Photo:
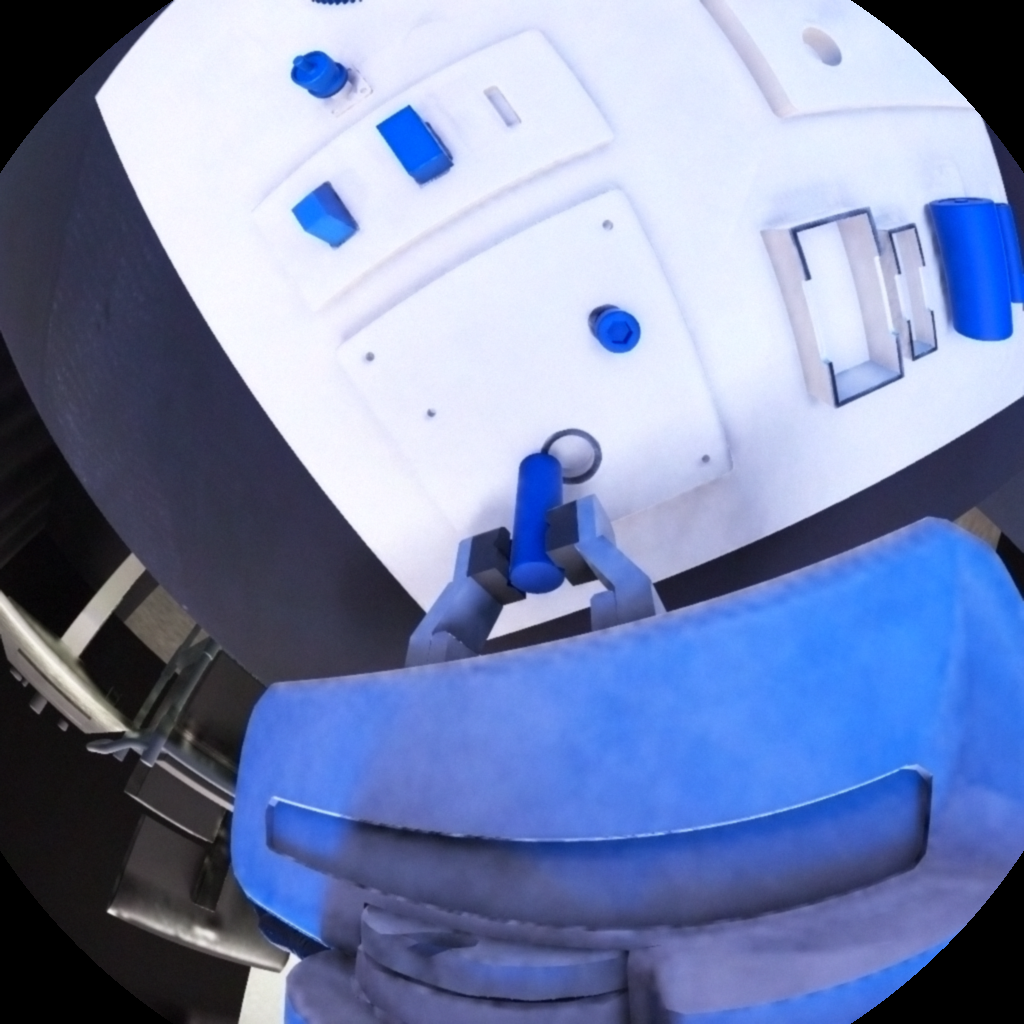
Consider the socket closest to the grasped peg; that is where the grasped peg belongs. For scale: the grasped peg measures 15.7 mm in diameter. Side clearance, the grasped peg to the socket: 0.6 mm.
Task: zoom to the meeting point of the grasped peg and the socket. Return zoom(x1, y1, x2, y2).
zoom(460, 410, 650, 600)
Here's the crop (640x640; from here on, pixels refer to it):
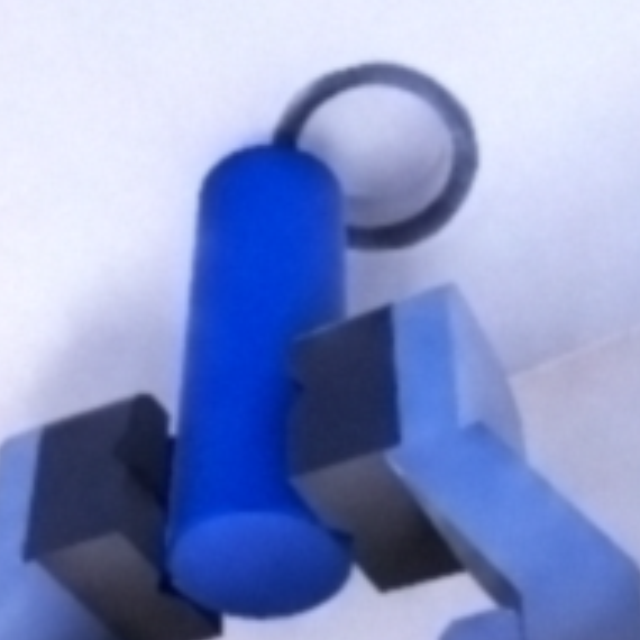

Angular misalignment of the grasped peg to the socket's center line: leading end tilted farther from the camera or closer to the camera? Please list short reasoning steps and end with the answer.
Leading end at (271, 201)
30 mm back along its center line: (264, 401)
If it were straight, that would be at (269, 352)
The difference has a component of 52.4 px farther from the camera
At about 9.2 px/mm, that's 52.4 / 9.2 = 5.7 mm
Its rear end leans asin(5.7 / 30) = 11° that way, so its leading end points closer to the camera
Answer: closer

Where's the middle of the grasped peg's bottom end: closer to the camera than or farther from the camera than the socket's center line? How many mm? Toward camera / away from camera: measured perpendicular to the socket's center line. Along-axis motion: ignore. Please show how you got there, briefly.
Leading end at (271, 201), socket at (374, 159)
Gap along the axis ≈ 1.9 mm
Pushed straight in, it lands at (271, 193)
Its miss has a component of 28.1 px farther from the camera
Scale that way ≈ 8.35 px/mm
Offset = 28.1 / 8.35 = 3.4 mm
Answer: farther, 3.4 mm

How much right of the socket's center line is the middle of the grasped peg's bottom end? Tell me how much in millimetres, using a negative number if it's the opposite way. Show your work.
Leading end at (271, 201), socket at (374, 159)
Gap along the axis ≈ 1.9 mm
Pushed straight in, it lands at (271, 193)
Its miss has a component of 105.0 px left
Scale that way ≈ 9.27 px/mm
Offset = 105.0 / 9.27 = 11.3 mm
Answer: -11.3

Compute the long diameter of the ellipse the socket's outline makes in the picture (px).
159 px

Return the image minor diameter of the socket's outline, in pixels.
144 px

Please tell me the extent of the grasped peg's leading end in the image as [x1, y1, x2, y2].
[198, 141, 343, 256]

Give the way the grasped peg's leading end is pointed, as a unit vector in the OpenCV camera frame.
[0.07, -0.69, 0.72]
